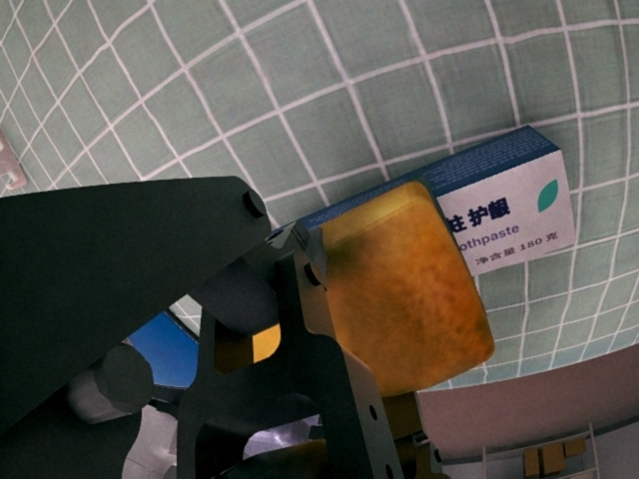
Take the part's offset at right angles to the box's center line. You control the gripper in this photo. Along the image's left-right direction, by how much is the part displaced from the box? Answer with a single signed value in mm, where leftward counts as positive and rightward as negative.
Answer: +2 mm

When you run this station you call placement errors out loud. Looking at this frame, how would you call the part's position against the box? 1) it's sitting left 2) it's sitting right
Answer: 1

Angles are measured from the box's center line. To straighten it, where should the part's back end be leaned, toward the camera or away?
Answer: It should be leaned away from the camera.

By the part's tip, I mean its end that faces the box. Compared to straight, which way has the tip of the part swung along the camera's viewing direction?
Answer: Away from the camera

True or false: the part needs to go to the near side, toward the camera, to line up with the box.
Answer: False

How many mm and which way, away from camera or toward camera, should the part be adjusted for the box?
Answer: 14 mm away from the camera.

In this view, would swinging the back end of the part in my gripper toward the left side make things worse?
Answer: Yes

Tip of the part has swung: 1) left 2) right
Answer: 2

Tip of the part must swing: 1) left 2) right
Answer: 1
